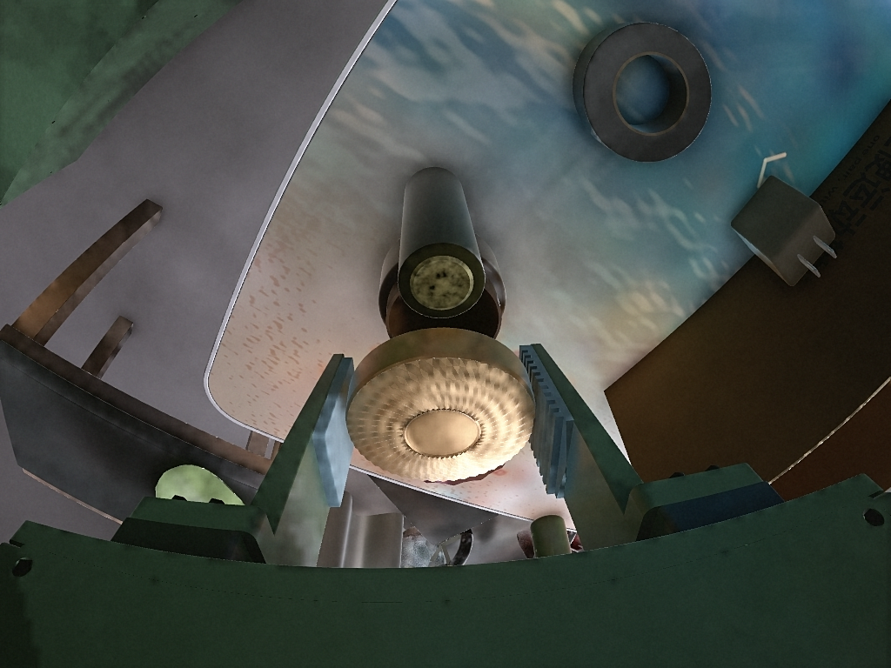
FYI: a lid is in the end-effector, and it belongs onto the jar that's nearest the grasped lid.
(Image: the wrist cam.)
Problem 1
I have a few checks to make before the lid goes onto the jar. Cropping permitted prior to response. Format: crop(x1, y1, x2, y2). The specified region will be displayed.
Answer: crop(270, 180, 620, 530)
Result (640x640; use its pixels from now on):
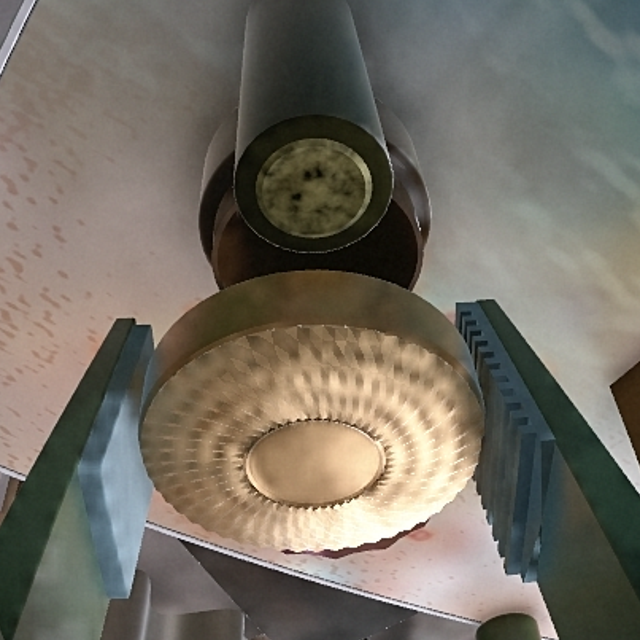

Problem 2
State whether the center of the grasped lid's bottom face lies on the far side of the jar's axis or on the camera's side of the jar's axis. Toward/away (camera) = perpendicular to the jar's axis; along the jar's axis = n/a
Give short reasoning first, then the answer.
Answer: Leading end at [310, 401], jar at [318, 261]
Gap along the axis ≈ 49.5 mm
Pushed straight on, it lands at [300, 231]
Its miss has a component of 31.2 px towards the camera
Scale that way ≈ 3.79 px/mm
Offset = 31.2 / 3.79 = 8.2 mm
=> Camera's side

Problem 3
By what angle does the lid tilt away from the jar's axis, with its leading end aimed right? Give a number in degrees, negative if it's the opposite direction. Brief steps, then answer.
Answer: Leading end at [310, 401]
10 mm back along its center line: [313, 447]
If it were straight, that would be at [313, 447]
The difference has a component of 0.3 px left
At about 6.4 px/mm, that's 0.3 / 6.4 = 0.0 mm
Its tail end leans asin(0.0 / 10) = 0° that way
=> 0

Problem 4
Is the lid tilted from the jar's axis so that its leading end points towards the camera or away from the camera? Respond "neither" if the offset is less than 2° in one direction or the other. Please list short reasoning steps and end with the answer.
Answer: If it were straight, the lid would be seen about 46° from end-on
It's seen about 46° from end-on
Its tail end leans 46 - 46 = 0°
=> neither

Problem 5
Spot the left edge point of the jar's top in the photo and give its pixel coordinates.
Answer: [211, 269]

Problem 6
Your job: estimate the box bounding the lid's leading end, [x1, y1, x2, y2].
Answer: [144, 268, 474, 500]

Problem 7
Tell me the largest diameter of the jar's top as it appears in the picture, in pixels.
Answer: 211 px

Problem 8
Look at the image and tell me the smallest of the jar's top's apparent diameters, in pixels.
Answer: 170 px

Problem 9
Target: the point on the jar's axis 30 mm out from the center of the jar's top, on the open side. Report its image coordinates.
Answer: [326, 355]

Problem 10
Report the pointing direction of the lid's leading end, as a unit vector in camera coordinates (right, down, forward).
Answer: [-0.05, -0.61, 0.79]
